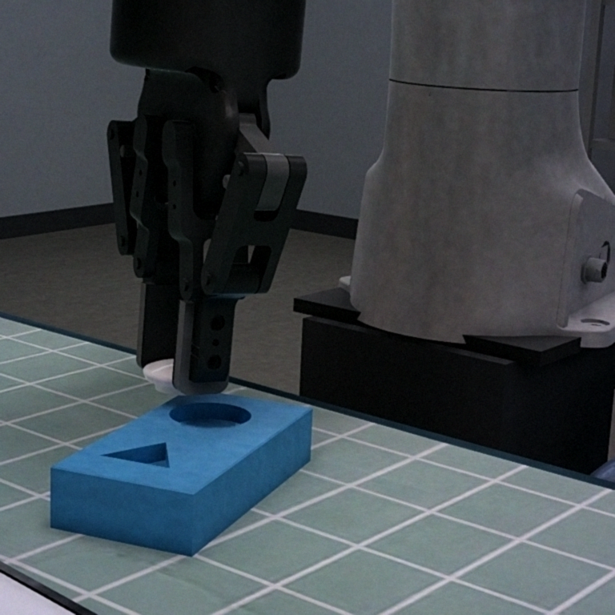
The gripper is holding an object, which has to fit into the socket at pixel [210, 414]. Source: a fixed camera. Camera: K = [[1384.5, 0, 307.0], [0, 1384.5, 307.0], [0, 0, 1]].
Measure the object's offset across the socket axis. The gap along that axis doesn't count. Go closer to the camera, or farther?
Closer.
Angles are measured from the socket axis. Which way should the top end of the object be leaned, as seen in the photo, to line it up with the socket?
Left
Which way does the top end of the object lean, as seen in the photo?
Right
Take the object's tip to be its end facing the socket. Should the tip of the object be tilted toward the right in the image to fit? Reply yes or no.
yes
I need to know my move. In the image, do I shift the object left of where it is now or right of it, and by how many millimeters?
Right of it, 13.2 mm
